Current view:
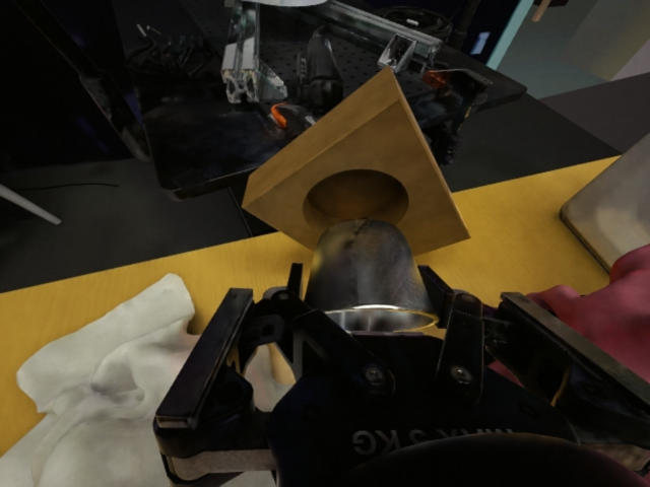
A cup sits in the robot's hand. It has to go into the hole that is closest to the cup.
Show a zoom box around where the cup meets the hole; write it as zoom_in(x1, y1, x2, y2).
zoom_in(240, 90, 500, 350)
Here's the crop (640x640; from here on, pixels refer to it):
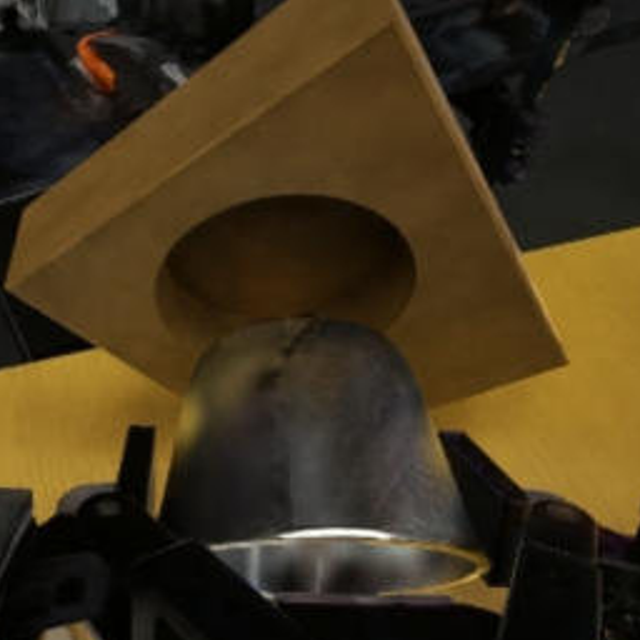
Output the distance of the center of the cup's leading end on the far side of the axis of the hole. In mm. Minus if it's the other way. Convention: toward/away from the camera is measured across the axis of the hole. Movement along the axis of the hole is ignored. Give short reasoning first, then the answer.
Leading end at (296, 369), hole at (283, 298)
Gap along the axis ≈ 10.1 mm
Pushed straight in, it lands at (293, 341)
Its miss has a component of 43.5 px farther from the camera
Scale that way ≈ 2.26 px/mm
Offset = 43.5 / 2.26 = 19.2 mm
So: 19.2
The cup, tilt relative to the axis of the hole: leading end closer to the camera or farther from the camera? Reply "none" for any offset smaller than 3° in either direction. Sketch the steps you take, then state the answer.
If it were straight, the cup would be seen about 56° from end-on
It's seen about 62° from end-on
Its back end leans 62 - 56 = 6° farther from the camera, so its leading end points closer to the camera
So: Closer
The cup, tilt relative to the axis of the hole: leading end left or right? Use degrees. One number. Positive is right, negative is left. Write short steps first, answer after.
Leading end at (296, 369)
50 mm back along its center line: (307, 550)
If it were straight, that would be at (315, 544)
The difference has a component of 7.9 px left
At about 4.23 px/mm, that's 7.9 / 4.23 = 1.9 mm
Its back end leans asin(1.9 / 50) = 2° that way, so its leading end points right
So: 2
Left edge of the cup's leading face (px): (198, 376)
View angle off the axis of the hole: 49°
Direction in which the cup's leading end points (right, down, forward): [0.01, -0.89, 0.46]
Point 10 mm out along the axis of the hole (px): (286, 327)
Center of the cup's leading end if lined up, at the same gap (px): (286, 328)
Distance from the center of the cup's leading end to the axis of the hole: 19.3 mm
